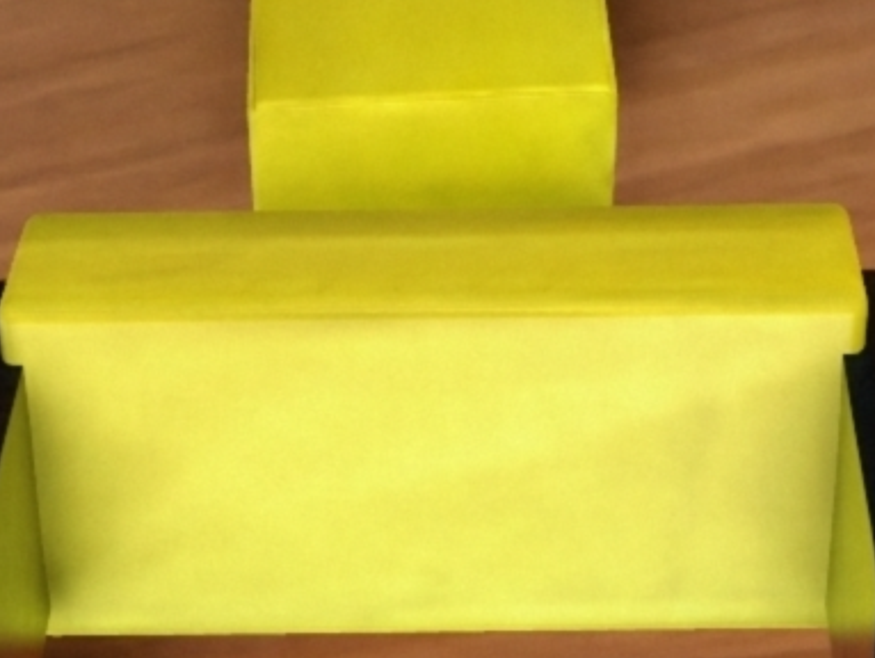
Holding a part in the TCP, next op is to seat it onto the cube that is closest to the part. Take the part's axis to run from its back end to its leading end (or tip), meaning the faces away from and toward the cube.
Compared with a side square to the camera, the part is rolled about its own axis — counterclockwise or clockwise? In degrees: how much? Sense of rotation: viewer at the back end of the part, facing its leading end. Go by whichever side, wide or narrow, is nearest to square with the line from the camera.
3 degrees counterclockwise

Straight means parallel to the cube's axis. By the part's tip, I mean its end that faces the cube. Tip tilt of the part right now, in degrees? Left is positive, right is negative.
-3°

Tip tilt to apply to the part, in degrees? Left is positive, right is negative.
+3°

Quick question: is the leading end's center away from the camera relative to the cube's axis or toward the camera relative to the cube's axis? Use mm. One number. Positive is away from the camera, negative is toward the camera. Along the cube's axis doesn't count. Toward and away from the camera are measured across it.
0.1

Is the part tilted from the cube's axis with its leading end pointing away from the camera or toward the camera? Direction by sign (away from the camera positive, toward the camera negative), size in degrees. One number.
11

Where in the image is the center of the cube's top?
(433, 238)

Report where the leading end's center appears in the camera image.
(438, 370)

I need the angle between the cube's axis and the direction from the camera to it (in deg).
40

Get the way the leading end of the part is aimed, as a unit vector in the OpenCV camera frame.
[0.02, -0.54, 0.84]

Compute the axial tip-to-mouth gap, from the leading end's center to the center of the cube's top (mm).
15.5

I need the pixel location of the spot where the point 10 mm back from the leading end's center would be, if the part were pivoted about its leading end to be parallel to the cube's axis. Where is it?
(444, 462)

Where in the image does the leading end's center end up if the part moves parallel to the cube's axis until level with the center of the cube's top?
(431, 239)
